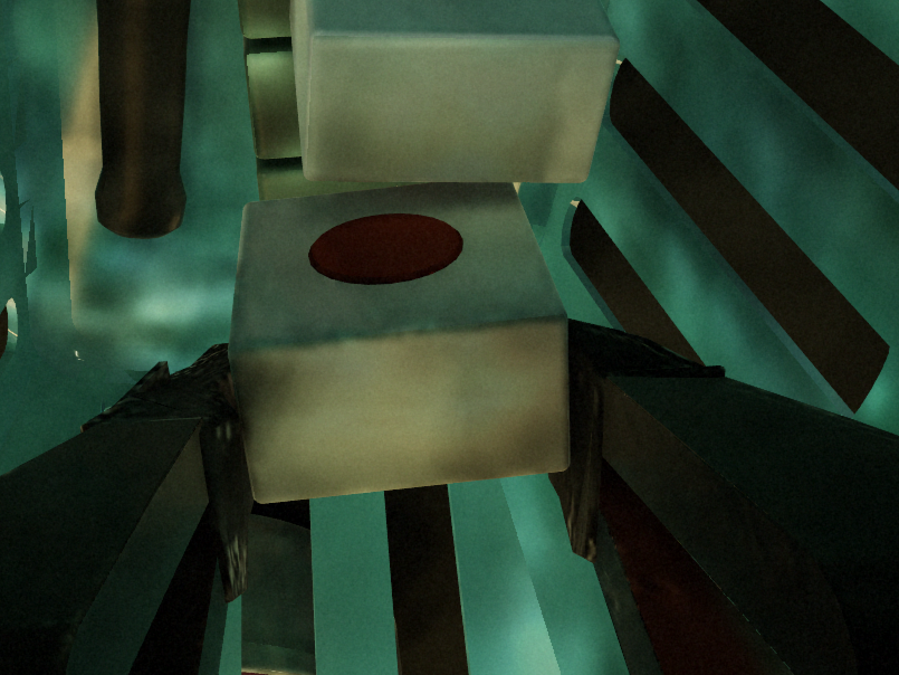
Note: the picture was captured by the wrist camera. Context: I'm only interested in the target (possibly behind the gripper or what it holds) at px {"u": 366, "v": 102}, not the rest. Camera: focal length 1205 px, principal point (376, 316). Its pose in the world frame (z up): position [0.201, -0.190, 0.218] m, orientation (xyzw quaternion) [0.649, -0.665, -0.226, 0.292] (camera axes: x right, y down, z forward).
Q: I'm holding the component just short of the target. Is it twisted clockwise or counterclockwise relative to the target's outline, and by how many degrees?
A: Counterclockwise, 3 degrees.
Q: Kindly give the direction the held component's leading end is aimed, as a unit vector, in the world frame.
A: [-0.26, -0.04, -0.97]
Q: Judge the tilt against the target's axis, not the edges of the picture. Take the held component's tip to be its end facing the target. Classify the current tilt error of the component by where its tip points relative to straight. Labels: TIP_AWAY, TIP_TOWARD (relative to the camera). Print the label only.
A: TIP_AWAY
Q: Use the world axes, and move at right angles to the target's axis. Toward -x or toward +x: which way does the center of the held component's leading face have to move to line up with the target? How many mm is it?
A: +x, 3.2 mm
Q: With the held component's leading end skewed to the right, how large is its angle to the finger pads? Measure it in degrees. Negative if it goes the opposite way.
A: 0
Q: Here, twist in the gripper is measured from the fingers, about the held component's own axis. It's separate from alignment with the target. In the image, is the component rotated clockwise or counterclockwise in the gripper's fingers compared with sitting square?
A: counterclockwise
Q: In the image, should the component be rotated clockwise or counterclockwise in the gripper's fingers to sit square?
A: clockwise
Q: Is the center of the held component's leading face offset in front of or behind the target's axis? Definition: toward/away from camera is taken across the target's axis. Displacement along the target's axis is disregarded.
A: Behind
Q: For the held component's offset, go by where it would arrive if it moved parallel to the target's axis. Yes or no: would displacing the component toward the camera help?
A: Yes
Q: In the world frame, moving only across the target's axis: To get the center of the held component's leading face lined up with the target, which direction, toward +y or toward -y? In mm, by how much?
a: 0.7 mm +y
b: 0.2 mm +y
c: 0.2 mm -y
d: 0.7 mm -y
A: d
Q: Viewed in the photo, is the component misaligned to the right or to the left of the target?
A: Left
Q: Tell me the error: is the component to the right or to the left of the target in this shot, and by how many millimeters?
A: To the left, 1.1 millimeters
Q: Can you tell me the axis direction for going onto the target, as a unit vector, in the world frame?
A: [0.00, 0.00, -1.00]
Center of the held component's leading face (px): (383, 255)
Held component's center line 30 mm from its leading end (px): (399, 370)
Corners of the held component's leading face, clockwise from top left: (241, 199), (510, 171), (516, 308), (263, 335)
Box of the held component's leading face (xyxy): [241, 171, 516, 335]
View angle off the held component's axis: 25 degrees
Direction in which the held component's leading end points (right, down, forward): [-0.06, -0.47, 0.88]
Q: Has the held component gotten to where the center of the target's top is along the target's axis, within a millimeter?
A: No
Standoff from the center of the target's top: 32.4 mm
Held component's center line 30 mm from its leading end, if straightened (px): (408, 422)
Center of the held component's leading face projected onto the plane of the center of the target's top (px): (362, 120)
